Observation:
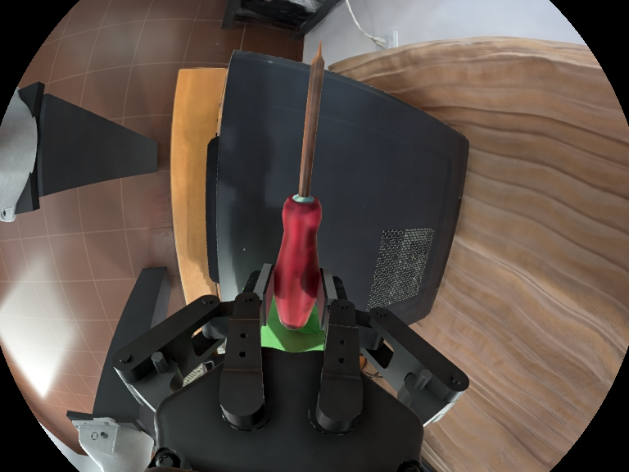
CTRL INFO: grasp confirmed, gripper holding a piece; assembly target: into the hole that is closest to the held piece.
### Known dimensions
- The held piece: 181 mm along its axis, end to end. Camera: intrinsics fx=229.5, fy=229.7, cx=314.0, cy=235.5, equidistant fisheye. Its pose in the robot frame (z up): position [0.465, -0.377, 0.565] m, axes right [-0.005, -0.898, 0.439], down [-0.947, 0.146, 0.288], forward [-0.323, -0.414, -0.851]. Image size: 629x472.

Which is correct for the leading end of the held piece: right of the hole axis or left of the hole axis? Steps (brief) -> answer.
Leading end at [293, 322], hole at [308, 322]
Gap along the axis ≈ 4.8 mm
Pushed straight in, it lands at [292, 327]
Its miss has a component of 14.9 px left
Scale that way ≈ 1.26 px/mm
Offset = 14.9 / 1.26 = 11.8 mm
Final answer: Left
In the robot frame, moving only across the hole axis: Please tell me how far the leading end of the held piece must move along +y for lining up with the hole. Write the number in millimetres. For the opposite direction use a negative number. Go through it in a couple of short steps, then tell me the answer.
Move right ≈ 11.8 mm, along [-0.13, -0.88, 0.46]
Move farther from the camera ≈ 8.5 mm, along [-0.07, -0.46, -0.89]
y: 11.8 × -0.88 + 8.5 × -0.46 = -14.3 mm
Final answer: -14.3
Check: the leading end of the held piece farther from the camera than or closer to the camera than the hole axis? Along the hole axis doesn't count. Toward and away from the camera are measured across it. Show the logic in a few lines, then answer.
Leading end at [293, 322], hole at [308, 322]
Gap along the axis ≈ 4.8 mm
Pushed straight in, it lands at [292, 327]
Its miss has a component of 6.4 px closer to the camera
Scale that way ≈ 0.75 px/mm
Offset = 6.4 / 0.75 = 8.5 mm
Final answer: Closer
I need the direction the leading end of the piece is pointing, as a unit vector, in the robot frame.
[-0.98, 0.02, -0.21]
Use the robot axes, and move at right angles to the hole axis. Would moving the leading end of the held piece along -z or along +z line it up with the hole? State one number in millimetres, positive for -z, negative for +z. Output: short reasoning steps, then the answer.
Move right ≈ 11.8 mm, along [-0.13, -0.88, 0.46]
Move farther from the camera ≈ 8.5 mm, along [-0.07, -0.46, -0.89]
z: 11.8 × 0.46 + 8.5 × -0.89 = -2.1 mm
Final answer: +2.1
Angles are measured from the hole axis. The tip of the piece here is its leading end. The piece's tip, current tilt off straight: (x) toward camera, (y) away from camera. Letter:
y
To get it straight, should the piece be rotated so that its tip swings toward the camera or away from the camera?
Toward the camera
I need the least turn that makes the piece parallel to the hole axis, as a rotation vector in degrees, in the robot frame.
[2, 12, -7]
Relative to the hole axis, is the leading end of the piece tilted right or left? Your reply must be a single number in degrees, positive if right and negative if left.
+1
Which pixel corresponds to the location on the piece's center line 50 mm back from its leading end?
[297, 272]
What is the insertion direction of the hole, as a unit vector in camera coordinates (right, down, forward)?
[-0.13, 0.96, 0.26]
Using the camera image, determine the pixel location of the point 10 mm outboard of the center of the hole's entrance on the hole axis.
[309, 312]
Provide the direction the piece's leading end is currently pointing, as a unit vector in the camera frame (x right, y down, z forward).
[-0.11, 0.87, 0.48]
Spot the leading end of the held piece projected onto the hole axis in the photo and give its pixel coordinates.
[309, 318]
